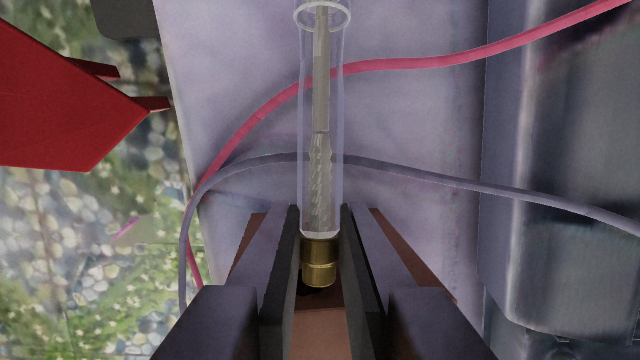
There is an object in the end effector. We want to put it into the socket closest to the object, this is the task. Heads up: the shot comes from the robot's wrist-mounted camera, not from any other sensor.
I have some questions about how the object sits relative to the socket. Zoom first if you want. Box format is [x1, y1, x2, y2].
[220, 120, 440, 340]
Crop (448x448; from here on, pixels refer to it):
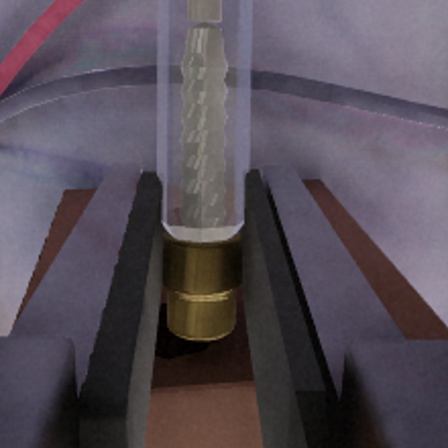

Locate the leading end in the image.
(200, 330)

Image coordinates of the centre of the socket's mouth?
(172, 327)

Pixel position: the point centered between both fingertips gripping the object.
(201, 218)

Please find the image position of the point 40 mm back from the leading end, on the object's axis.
(204, 30)

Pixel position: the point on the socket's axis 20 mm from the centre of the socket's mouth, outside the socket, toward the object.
(170, 198)

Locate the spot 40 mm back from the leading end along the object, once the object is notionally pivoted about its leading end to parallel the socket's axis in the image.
(199, 30)

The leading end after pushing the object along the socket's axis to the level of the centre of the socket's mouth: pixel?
(201, 348)

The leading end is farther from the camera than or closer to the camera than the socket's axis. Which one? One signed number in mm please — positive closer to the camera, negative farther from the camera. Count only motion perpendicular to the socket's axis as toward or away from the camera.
4.8

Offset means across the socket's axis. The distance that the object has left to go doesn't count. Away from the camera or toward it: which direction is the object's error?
Toward the camera.

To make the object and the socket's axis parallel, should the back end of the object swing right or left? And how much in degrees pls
Left, 1°

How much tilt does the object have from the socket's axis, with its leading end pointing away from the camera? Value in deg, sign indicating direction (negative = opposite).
-10

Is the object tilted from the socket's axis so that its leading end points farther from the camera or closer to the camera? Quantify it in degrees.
Closer, 10°
